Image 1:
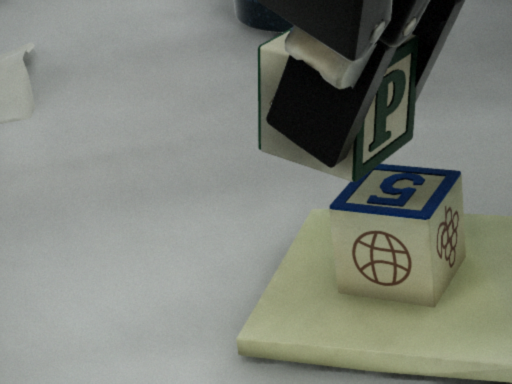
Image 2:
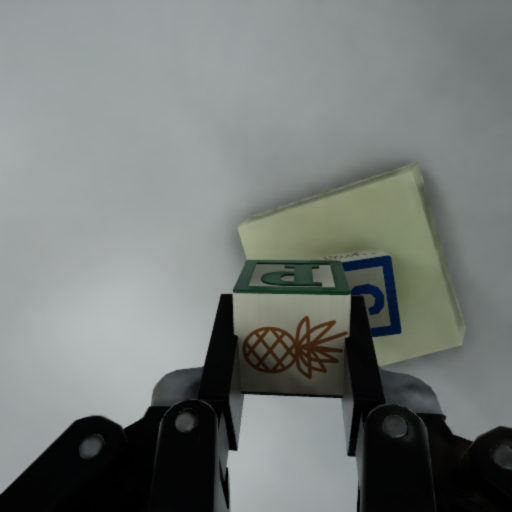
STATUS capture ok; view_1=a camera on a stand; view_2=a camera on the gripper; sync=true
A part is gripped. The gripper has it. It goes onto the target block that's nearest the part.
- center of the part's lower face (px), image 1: [336, 145]
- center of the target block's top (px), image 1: [395, 188]
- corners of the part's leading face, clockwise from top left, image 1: [257, 151], [320, 110], [413, 138], [354, 183]
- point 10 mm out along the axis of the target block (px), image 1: [393, 156]
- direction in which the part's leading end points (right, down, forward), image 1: [0.01, 0.86, 0.50]
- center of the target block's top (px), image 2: [355, 300]
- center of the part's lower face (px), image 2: [292, 304]
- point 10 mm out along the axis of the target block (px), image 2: [359, 306]
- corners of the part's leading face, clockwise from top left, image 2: [246, 259], [341, 260], [338, 347], [248, 344]
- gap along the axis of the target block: 23 mm
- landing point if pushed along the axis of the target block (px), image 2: [294, 290]
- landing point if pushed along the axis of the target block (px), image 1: [344, 220]
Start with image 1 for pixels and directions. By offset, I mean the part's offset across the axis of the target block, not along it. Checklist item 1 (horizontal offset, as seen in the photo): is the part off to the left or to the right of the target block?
Left
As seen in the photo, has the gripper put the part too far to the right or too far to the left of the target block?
It has put it too far to the left.
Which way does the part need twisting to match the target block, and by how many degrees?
Counterclockwise, 10°
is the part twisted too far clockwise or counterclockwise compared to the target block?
clockwise
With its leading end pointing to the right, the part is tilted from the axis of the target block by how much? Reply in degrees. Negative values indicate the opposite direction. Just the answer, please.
-7
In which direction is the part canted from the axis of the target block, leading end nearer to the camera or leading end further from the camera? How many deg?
further, 4 deg
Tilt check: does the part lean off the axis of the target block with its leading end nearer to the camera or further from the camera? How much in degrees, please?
further, 4 deg
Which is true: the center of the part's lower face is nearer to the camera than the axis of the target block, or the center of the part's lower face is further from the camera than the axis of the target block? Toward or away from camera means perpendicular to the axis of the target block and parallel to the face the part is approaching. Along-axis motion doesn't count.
nearer
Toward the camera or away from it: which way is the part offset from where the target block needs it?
Toward
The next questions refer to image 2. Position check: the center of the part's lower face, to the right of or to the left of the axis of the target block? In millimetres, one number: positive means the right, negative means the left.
-22
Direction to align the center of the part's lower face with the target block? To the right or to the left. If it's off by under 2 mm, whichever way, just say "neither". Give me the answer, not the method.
right
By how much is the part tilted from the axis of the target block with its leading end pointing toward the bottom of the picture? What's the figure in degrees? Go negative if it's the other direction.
-8
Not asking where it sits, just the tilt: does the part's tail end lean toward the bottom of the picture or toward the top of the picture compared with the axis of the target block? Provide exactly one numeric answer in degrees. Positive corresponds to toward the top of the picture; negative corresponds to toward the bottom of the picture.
-8
